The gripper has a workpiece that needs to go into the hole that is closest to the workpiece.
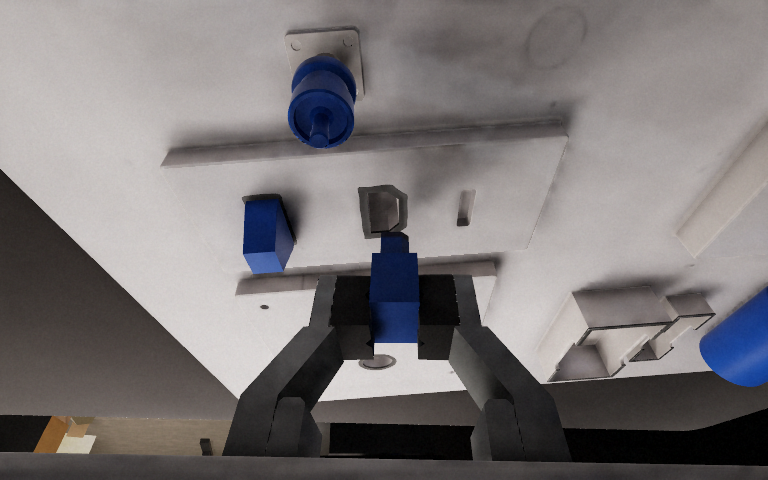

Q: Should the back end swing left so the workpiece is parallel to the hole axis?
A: No
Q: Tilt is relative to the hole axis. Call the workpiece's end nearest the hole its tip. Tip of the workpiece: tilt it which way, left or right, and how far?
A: 5° to the left
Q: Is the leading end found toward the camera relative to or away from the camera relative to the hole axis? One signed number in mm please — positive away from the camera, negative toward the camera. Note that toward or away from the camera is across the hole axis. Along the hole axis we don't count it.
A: 3.1
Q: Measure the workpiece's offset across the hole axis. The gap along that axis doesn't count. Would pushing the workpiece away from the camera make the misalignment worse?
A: Yes
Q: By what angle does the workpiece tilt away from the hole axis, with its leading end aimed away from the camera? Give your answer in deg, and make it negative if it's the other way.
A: 1
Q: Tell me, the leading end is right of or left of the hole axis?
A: Right
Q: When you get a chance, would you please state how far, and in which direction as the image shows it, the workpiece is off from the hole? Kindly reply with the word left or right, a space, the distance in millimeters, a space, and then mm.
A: right 2.5 mm
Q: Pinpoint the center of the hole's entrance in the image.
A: [384, 213]
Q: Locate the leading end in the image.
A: [395, 250]
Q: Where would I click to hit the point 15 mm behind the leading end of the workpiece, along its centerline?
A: [395, 289]
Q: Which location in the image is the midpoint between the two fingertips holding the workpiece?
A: [395, 284]
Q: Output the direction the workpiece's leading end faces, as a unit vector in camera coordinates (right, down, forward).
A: [0.03, -0.73, 0.68]
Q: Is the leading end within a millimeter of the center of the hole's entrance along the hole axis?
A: No
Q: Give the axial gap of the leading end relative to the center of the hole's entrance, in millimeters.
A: 13.5
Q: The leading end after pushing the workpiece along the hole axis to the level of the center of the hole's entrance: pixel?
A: [392, 219]
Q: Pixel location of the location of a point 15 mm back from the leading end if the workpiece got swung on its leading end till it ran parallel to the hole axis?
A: [399, 290]
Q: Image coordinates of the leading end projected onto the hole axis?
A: [386, 244]
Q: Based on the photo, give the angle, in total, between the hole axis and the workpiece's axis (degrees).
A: 5
